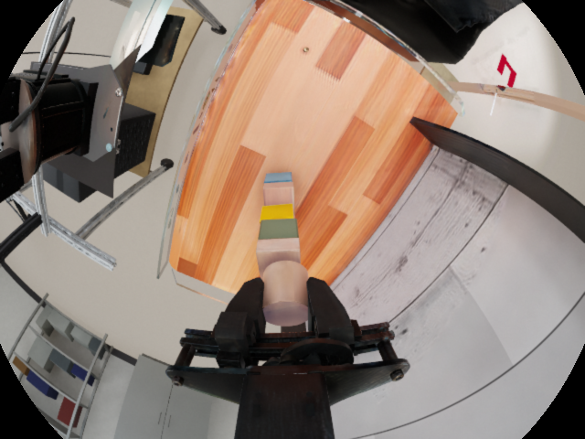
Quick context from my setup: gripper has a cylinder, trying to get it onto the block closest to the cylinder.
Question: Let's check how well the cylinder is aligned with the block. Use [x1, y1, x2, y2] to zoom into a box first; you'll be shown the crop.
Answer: [240, 210, 350, 320]
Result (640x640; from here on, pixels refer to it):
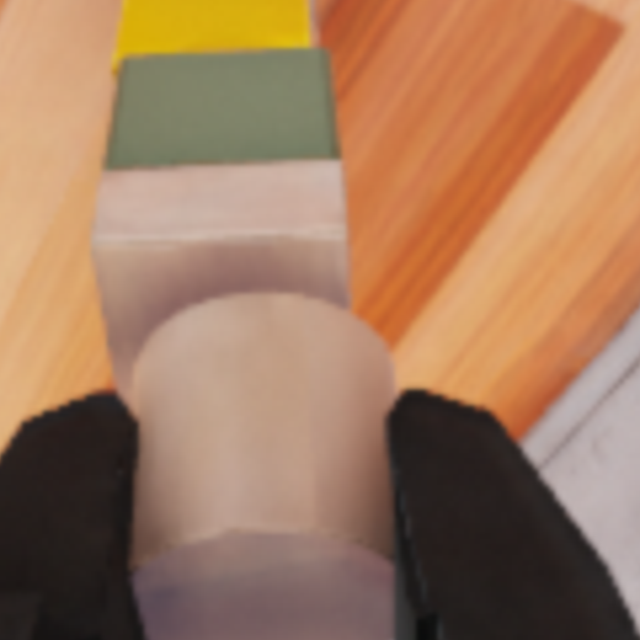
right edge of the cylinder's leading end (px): [394, 379]
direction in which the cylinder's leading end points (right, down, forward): [-0.03, -0.57, 0.82]
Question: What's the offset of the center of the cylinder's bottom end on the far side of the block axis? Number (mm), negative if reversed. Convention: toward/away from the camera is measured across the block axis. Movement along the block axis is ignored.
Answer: -3
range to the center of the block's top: 15.4 cm
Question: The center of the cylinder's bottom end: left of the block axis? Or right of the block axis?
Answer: right
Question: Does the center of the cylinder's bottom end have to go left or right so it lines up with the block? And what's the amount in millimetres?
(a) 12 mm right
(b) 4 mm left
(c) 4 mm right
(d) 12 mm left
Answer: b
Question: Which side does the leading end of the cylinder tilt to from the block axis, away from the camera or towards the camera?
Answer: towards
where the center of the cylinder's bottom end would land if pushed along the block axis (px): [264, 313]
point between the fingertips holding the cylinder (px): [266, 485]
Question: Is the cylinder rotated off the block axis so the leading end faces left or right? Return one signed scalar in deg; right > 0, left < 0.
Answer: -0.3
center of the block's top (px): [226, 332]
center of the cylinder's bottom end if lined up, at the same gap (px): [225, 398]
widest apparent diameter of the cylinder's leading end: 260 px
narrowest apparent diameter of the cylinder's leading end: 168 px
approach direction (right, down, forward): [-0.03, -0.51, 0.86]
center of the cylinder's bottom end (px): [264, 379]
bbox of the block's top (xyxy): [86, 231, 353, 419]
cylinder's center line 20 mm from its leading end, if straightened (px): [266, 518]
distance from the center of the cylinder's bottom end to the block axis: 5 mm
